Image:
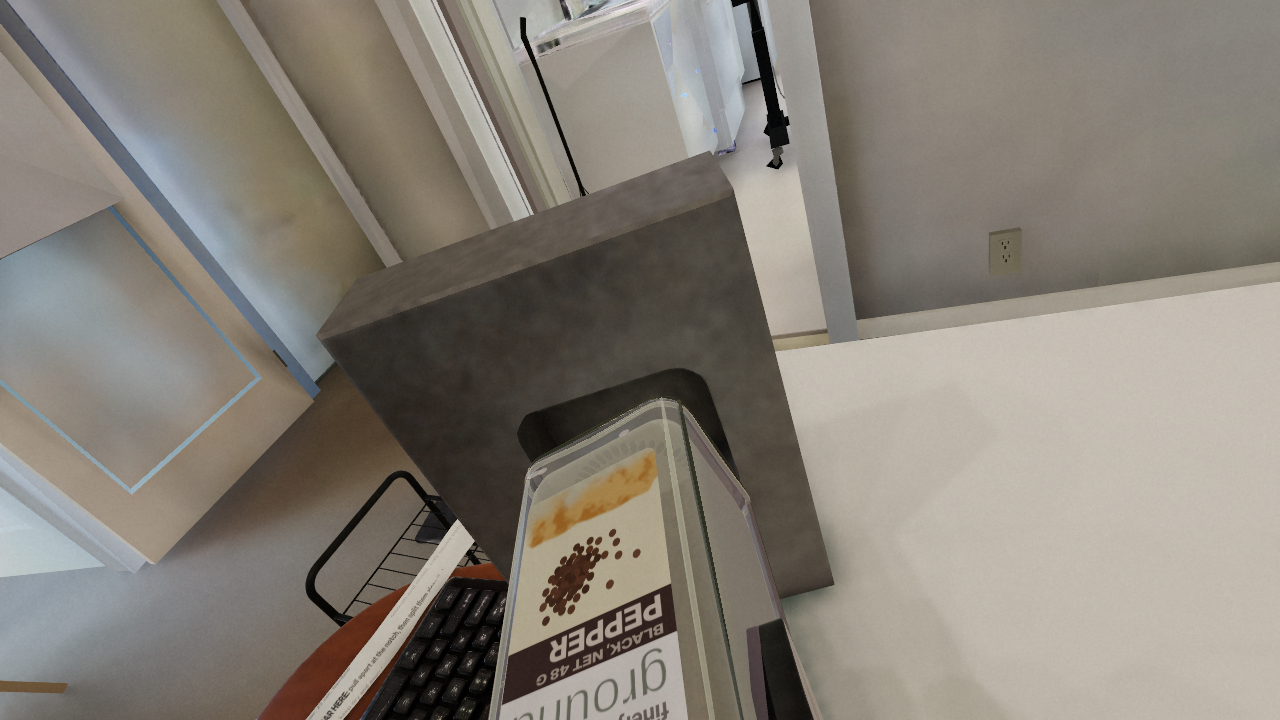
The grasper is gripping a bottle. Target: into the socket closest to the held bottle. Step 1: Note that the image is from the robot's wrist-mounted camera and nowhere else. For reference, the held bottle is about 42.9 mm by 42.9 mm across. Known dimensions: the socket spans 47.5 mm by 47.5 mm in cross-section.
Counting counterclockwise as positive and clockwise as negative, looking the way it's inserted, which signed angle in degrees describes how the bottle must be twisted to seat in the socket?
-12.0°

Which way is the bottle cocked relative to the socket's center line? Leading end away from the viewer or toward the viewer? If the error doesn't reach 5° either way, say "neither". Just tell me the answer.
neither

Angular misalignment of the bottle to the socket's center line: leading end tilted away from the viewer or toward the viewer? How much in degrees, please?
away, 3.3°

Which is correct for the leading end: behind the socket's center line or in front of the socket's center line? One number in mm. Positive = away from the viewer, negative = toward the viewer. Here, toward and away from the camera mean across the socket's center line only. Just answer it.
0.2

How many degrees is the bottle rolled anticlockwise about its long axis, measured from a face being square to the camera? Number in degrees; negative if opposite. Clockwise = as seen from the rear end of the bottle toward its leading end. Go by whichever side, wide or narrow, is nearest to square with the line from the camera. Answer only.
27.4
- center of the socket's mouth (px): (633, 460)
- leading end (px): (639, 482)
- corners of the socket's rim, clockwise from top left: (505, 420), (698, 358), (746, 496), (581, 543)
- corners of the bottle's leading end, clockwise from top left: (515, 464), (672, 381), (754, 500), (612, 566)
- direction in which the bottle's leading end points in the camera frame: [-0.06, -0.51, 0.86]
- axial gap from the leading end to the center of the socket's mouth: 7.6 mm
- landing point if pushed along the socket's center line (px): (637, 461)
